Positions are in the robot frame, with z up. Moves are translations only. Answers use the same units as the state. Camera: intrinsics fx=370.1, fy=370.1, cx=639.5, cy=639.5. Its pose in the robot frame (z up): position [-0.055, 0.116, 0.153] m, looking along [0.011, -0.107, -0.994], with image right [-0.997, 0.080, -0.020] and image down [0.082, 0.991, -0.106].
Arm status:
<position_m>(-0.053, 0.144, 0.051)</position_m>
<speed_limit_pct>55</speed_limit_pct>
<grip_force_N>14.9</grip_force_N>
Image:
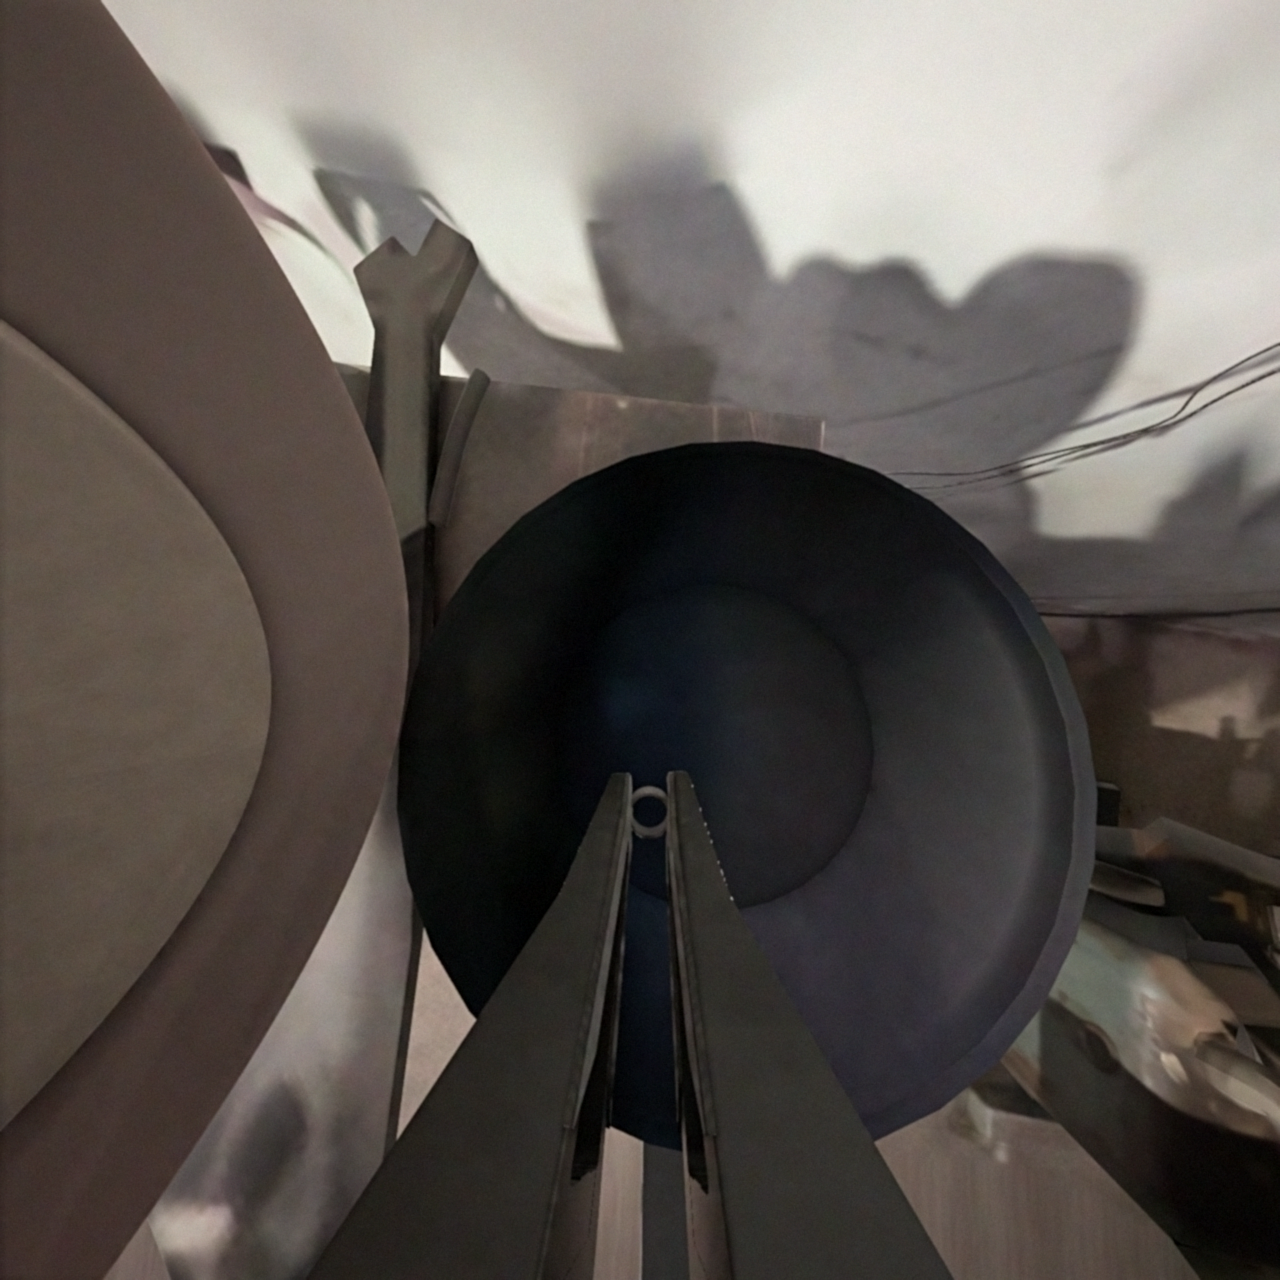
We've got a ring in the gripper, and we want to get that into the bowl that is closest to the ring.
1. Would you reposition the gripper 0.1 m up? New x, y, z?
(-0.053, 0.144, 0.151)

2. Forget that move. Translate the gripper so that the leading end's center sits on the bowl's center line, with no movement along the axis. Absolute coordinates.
(-0.079, 0.135, 0.051)

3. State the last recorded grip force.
14.9 N
